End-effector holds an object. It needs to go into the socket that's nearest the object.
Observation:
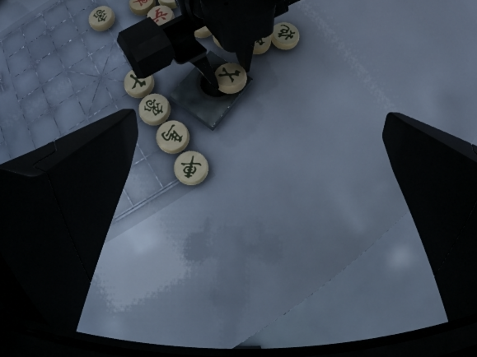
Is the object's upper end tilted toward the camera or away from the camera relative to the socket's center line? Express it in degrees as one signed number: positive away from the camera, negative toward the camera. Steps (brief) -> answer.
If it were straight, the object would be seen about 26° from end-on
It's seen about 38° from end-on
Its upper end leans 38 - 26 = 12° away from the camera, so its lower end points toward the camera
Final answer: 12
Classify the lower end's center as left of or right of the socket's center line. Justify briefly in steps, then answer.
Lower end at [230, 81], socket at [216, 81]
Gap along the axis ≈ 4.5 mm
Pushed straight in, it lands at [230, 83]
Its miss has a component of 14.1 px right
Scale that way ≈ 0.87 px/mm
Offset = 14.1 / 0.87 = 16.2 mm
Final answer: Right
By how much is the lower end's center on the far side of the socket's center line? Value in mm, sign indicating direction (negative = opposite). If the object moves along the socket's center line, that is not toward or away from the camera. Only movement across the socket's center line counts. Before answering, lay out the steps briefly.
Lower end at [230, 81], socket at [216, 81]
Gap along the axis ≈ 4.5 mm
Pushed straight in, it lands at [230, 83]
Its miss has a component of 2.0 px toward the camera
Scale that way ≈ 0.78 px/mm
Offset = 2.0 / 0.78 = 2.6 mm
Final answer: -2.6
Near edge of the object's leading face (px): [231, 94]
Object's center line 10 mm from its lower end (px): [230, 76]
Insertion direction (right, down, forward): [0.00, 0.35, 0.94]
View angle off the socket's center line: 26°
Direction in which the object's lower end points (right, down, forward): [0.11, 0.53, 0.84]
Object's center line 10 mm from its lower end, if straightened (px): [231, 77]
